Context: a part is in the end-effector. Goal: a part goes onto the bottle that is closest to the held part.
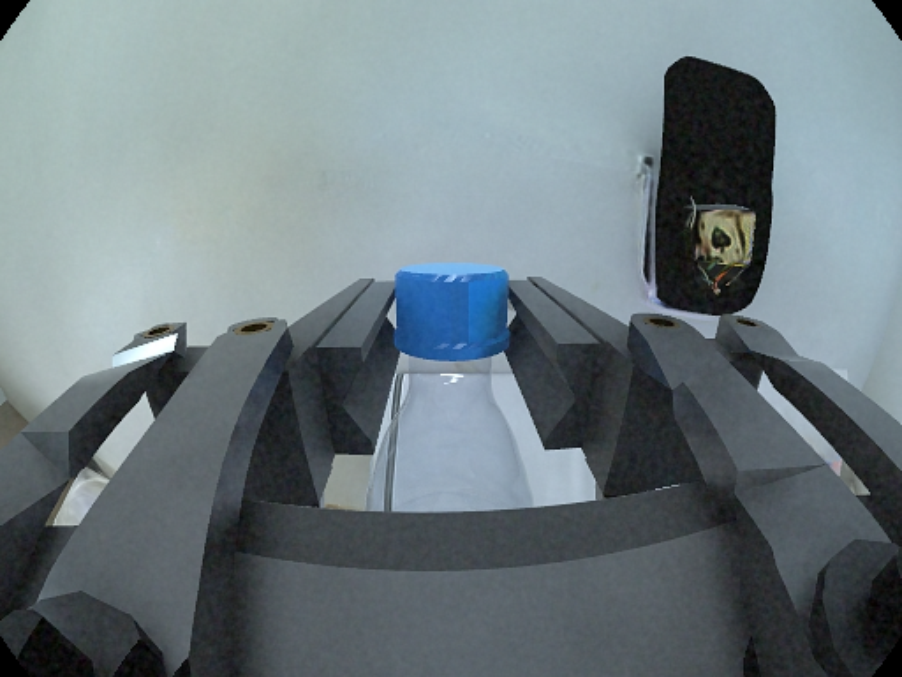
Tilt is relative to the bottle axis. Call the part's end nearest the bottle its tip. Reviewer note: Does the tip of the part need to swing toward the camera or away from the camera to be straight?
The tip needs to swing 9° away from the camera.
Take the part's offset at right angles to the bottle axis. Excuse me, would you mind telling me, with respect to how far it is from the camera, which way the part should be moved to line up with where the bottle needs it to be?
Farther from the camera
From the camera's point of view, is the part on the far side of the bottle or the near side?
The near side
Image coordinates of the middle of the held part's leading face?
(451, 341)
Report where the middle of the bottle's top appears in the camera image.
(450, 359)
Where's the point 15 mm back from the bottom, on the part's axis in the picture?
(451, 289)
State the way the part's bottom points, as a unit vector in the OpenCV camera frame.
[0.00, 0.95, 0.30]
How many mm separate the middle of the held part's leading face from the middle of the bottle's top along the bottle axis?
9 mm
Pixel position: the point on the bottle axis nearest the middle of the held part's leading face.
(450, 333)
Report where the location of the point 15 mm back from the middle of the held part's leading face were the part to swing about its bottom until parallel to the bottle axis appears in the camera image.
(451, 291)
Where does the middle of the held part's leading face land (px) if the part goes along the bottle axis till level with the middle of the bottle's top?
(451, 367)
